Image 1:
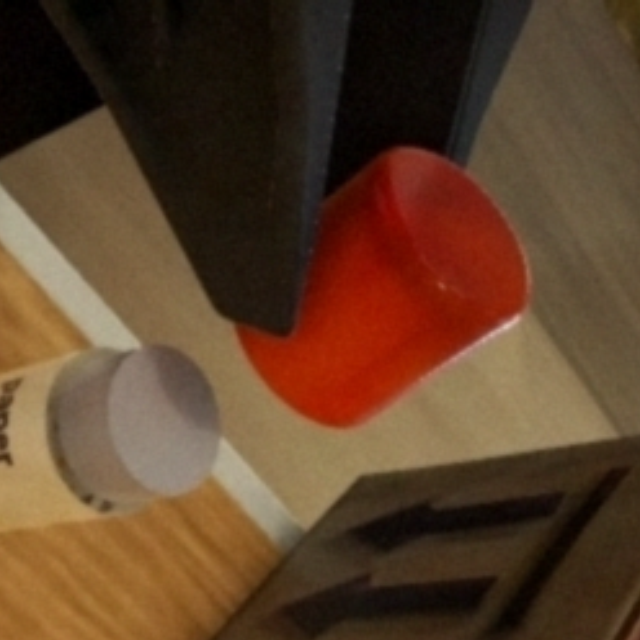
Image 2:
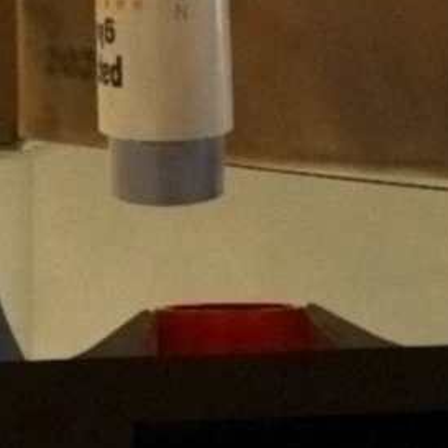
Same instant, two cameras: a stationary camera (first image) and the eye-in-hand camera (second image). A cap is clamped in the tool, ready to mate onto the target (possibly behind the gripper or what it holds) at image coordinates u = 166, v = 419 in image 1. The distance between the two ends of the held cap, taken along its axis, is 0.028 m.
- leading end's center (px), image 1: (307, 343)
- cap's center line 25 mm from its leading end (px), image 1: (442, 239)
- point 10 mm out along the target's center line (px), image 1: (216, 408)
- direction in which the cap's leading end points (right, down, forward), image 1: [-0.55, 0.47, 0.69]
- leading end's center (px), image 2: (228, 306)
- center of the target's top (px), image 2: (167, 189)
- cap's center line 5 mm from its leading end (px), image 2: (229, 338)
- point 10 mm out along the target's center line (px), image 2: (167, 243)
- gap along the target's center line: 18.7 mm
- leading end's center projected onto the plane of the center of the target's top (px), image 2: (226, 198)
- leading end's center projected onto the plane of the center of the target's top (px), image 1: (210, 367)
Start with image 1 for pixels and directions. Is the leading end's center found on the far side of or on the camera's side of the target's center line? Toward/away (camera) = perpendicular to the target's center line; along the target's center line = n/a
far side
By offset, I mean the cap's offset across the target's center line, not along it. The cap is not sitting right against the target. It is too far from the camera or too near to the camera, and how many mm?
Too far from the camera, by 11.3 mm.
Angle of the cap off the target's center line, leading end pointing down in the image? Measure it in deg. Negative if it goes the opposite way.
19
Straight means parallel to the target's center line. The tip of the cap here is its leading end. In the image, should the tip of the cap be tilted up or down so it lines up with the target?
up
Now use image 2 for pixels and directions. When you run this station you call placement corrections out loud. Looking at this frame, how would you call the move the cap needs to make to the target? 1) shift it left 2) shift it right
1
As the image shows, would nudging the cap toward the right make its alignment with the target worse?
Yes
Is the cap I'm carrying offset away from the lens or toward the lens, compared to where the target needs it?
It's offset toward the lens.
